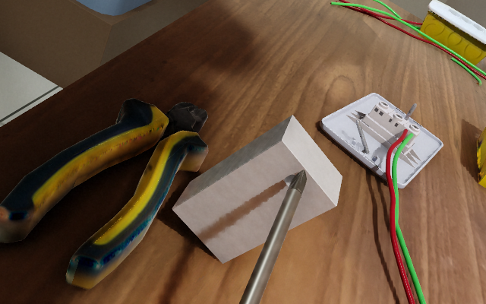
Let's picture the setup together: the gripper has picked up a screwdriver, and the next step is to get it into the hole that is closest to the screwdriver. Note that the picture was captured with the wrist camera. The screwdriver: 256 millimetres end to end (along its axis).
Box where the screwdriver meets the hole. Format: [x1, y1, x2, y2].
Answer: [260, 130, 370, 240]
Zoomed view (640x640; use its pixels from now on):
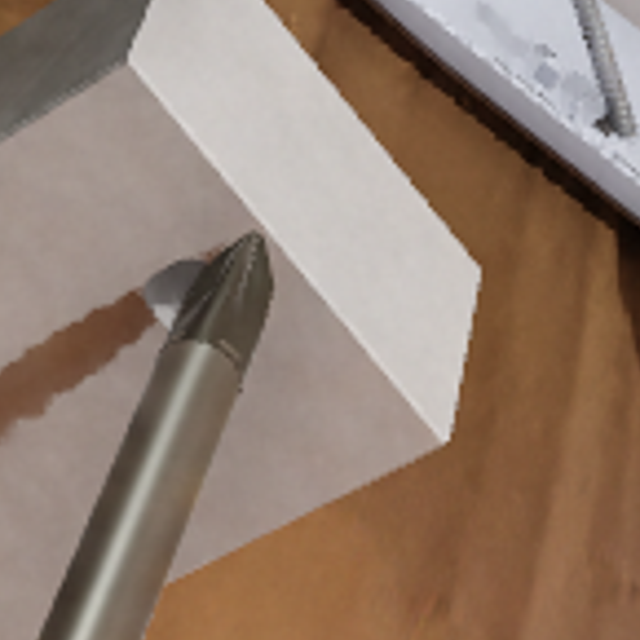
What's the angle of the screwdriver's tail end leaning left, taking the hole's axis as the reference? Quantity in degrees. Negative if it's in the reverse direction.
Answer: 3
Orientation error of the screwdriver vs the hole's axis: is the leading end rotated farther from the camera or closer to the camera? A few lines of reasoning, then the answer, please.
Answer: If it were straight, the screwdriver would be seen about 32° from end-on
It's seen about 42° from end-on
Its tail end leans 42 - 32 = 10° farther from the camera, so its leading end points closer to the camera
Answer: Closer
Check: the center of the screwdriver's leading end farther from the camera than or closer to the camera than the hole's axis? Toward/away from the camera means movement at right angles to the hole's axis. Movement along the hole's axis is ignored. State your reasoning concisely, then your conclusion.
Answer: Leading end at (255, 235), hole at (190, 298)
Gap along the axis ≈ 1.0 mm
Pushed straight in, it lands at (258, 227)
Its miss has a component of 89.1 px closer to the camera
Scale that way ≈ 11.71 px/mm
Offset = 89.1 / 11.71 = 7.6 mm
Answer: Closer
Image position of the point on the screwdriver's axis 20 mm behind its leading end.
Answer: (177, 424)
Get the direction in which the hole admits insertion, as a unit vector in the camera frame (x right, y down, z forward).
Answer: [0.27, -0.48, 0.84]
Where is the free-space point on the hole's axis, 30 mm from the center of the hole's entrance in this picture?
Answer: (105, 548)
